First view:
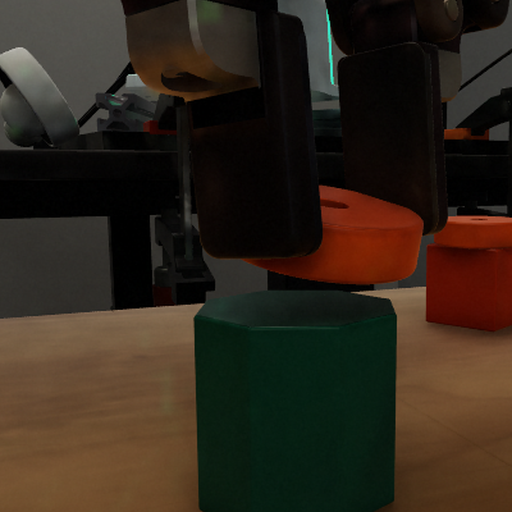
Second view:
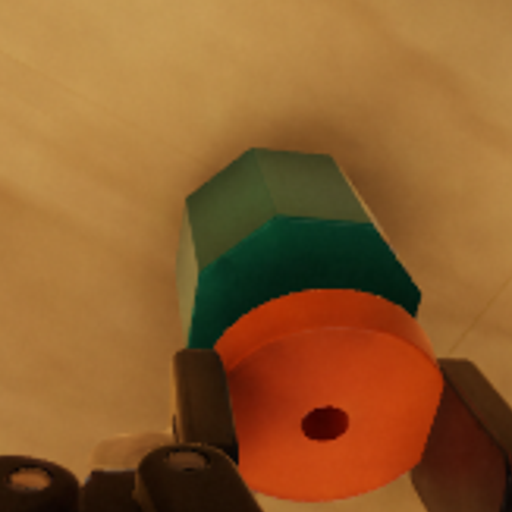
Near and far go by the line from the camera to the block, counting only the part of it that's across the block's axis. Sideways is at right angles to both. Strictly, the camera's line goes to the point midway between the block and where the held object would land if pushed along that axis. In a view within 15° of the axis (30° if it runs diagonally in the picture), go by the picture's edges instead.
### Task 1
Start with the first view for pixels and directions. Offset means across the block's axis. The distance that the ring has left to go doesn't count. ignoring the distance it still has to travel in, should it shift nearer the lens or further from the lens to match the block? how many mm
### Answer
further from the lens, 2.1 mm

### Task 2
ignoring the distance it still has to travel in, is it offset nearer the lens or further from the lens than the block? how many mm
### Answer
nearer the lens, 2.1 mm

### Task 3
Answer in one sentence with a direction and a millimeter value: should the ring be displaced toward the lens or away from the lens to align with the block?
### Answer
It should be displaced 2.1 mm away from the lens.

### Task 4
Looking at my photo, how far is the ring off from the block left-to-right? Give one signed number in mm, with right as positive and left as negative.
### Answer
+4.2 mm

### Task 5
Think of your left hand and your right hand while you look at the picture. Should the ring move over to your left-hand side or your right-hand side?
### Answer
It should move over to the left-hand side.

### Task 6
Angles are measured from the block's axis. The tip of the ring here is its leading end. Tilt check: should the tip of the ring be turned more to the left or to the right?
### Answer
right

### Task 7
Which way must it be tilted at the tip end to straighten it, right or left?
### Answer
right

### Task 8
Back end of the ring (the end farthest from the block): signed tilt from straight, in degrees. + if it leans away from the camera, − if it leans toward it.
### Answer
-8°
